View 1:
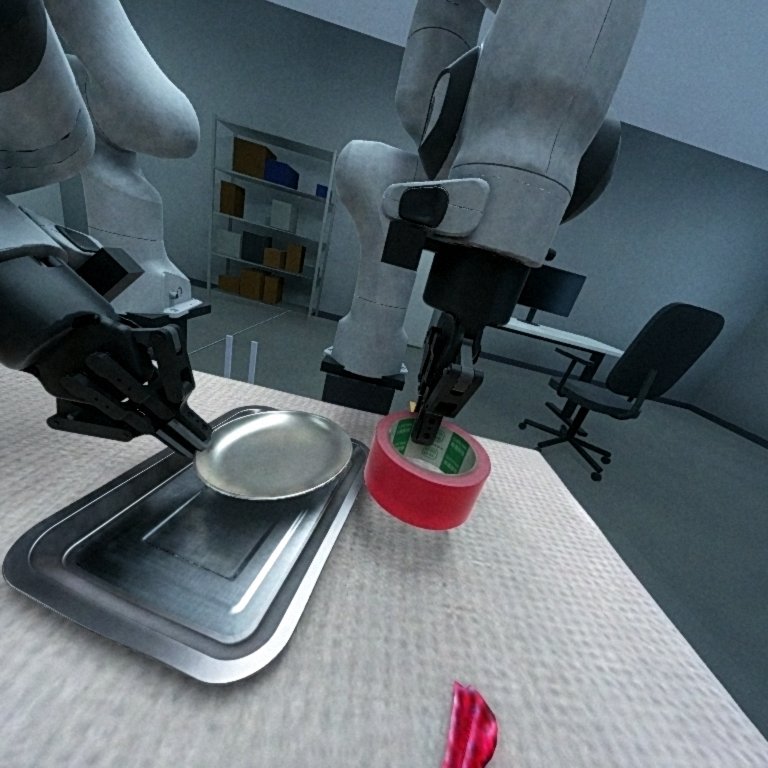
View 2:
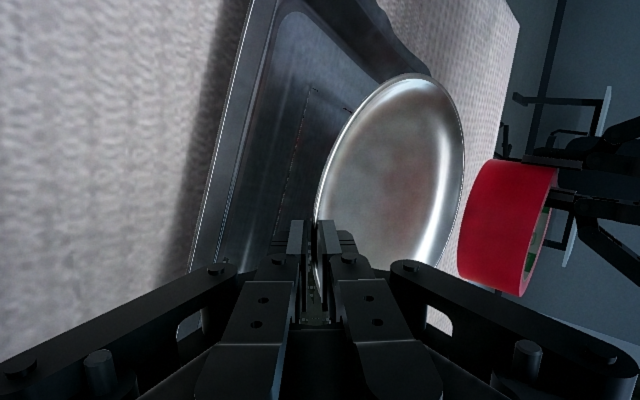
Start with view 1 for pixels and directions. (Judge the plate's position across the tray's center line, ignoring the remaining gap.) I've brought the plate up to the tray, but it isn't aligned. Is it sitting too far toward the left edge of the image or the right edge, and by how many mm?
The right edge, 23 mm

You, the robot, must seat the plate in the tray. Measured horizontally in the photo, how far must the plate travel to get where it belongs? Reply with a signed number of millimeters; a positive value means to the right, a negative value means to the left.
-23 mm

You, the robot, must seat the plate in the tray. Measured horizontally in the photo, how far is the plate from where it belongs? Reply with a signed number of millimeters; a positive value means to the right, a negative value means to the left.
+23 mm

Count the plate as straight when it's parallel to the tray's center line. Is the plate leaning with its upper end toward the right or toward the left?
Its upper end is leaning toward the left.

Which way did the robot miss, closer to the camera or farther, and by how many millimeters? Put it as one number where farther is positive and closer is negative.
+17 mm
